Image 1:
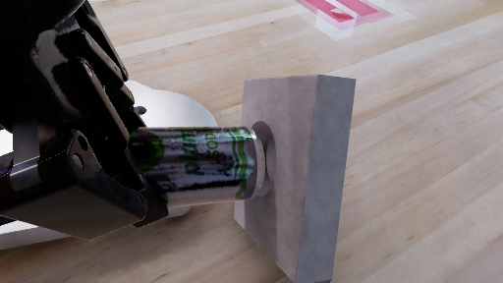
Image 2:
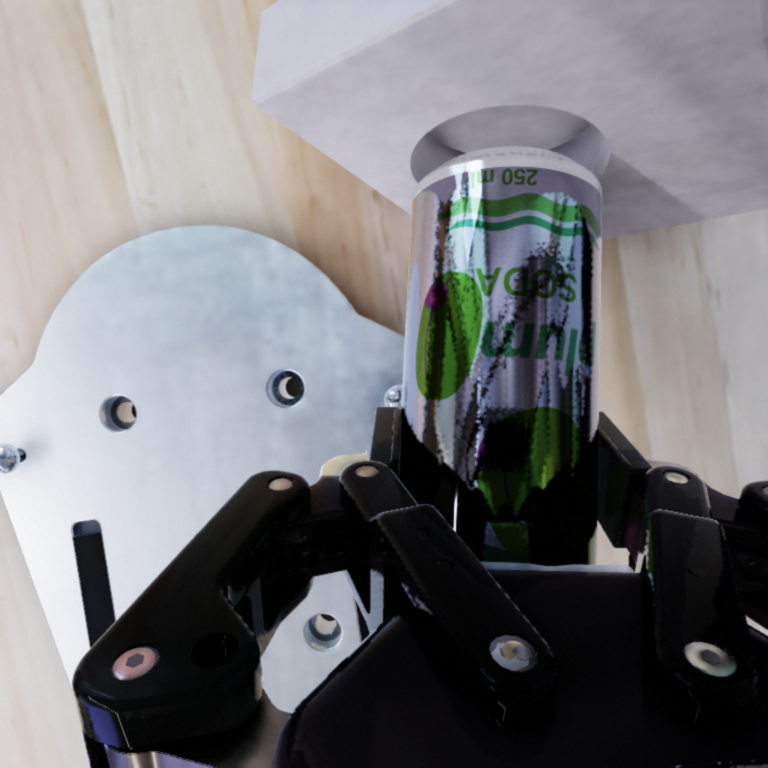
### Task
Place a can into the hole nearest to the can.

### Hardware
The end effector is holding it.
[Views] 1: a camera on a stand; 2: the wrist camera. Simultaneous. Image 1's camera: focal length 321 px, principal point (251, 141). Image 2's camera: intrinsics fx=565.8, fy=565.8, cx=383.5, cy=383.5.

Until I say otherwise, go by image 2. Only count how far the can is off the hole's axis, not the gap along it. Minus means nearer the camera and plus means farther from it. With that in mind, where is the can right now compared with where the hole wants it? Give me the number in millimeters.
+3.7 mm
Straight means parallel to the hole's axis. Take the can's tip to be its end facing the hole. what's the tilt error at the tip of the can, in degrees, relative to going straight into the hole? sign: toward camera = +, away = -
+4°
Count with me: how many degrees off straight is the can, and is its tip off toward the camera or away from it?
4 degrees, toward the camera.
